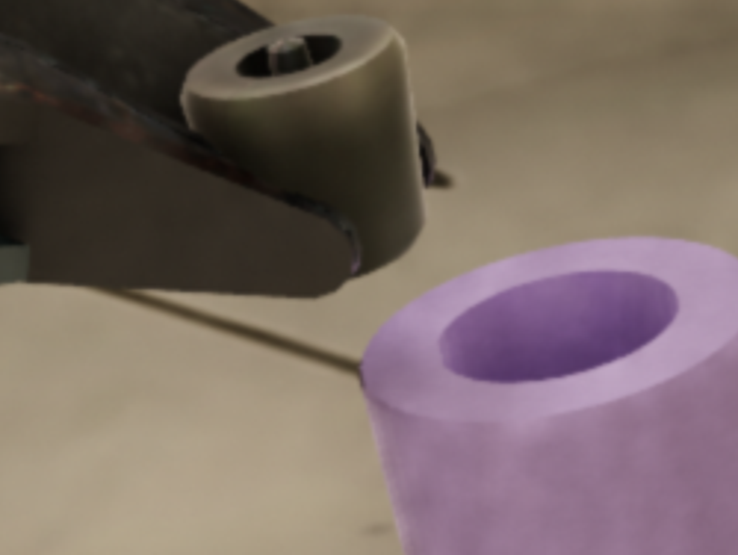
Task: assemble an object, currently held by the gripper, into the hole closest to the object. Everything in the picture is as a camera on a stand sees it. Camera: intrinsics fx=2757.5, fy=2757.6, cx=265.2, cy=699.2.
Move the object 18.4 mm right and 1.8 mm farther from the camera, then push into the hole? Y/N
Yes. It's already straight, so go ahead.
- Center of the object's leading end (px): [335, 249]
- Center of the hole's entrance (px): [556, 324]
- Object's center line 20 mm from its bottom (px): [285, 43]
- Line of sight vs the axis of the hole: 66°
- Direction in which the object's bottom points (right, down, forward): [0.24, 0.83, 0.50]
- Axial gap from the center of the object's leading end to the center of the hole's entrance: 13.4 mm
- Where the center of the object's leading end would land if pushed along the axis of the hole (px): [368, 378]
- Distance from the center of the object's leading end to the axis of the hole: 18.5 mm
